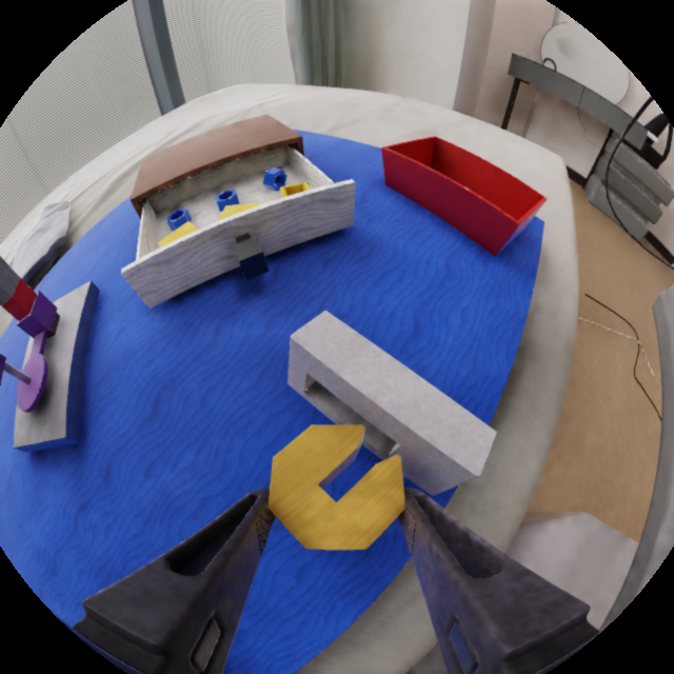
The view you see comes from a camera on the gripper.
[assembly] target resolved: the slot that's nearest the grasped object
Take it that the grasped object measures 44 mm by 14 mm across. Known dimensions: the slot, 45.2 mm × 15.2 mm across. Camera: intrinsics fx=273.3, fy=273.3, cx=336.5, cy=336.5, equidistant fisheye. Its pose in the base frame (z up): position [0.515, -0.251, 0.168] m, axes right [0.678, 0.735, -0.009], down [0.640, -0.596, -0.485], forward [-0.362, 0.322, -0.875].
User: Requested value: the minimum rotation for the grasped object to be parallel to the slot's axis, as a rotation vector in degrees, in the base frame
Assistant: [-8, 1, 6]
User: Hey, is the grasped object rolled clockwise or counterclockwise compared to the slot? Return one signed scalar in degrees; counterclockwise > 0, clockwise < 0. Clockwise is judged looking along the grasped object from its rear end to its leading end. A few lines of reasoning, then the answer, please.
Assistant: Across its leading end, its midline runs from (358, 429) to (400, 464)
Matched to the slot, that would run from (358, 427) to (399, 465)
So it's rolled about 8° counterclockwise
Answer: 8
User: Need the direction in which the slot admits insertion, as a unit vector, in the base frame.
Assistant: [-0.13, 0.95, -0.28]
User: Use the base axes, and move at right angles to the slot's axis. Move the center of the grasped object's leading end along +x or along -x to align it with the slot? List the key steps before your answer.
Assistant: Move right ≈ -16.7 mm, along [0.99, 0.12, -0.04]
Move to the far side ≈ 3.7 mm, along [0.00, -0.28, -0.96]
x: -16.7 × 0.99 + 3.7 × 0.0 = -16.5 mm
Answer: -x
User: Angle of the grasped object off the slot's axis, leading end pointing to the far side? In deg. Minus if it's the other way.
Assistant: -8
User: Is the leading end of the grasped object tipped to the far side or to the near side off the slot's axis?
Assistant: Near side
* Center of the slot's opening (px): (347, 417)
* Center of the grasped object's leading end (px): (379, 446)
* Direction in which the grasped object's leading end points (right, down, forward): [0.71, -0.54, 0.46]
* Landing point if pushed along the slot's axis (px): (384, 440)
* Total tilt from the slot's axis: 10°
